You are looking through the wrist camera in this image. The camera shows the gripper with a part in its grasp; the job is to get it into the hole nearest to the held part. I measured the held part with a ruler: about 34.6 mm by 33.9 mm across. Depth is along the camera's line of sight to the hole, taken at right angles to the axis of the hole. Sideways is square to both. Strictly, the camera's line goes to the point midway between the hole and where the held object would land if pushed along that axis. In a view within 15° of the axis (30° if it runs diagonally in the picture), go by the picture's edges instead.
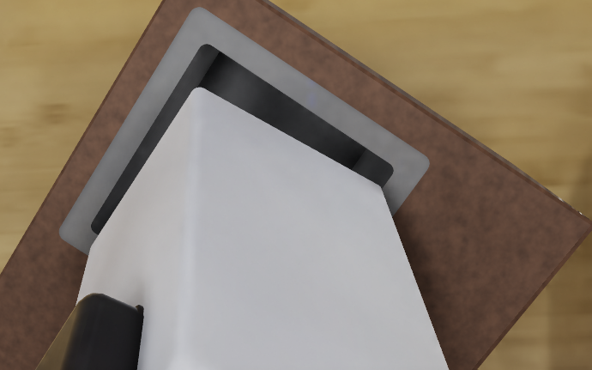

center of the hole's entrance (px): (238, 199)
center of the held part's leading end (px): (233, 217)
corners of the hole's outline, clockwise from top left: (204, 40), (396, 168), (269, 344), (87, 228)
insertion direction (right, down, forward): [0.07, -0.21, 0.97]
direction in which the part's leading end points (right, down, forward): [-0.06, -0.53, 0.85]
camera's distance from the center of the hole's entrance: 11.5 cm
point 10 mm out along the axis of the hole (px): (231, 216)
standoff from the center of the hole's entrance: 8.8 mm
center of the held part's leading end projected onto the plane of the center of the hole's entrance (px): (239, 202)
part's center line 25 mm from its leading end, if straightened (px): (210, 276)
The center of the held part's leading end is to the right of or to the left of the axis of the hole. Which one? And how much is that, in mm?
right, 0.5 mm
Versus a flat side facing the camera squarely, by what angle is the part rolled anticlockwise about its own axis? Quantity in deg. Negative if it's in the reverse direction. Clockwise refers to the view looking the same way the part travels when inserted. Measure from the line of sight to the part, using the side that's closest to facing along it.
-34
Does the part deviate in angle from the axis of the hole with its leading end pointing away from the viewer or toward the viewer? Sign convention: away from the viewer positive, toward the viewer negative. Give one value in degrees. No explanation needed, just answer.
-16
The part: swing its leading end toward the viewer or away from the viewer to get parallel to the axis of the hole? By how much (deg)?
away, 16°
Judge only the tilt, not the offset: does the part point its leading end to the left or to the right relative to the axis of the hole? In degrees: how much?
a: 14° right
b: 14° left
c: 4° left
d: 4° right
b
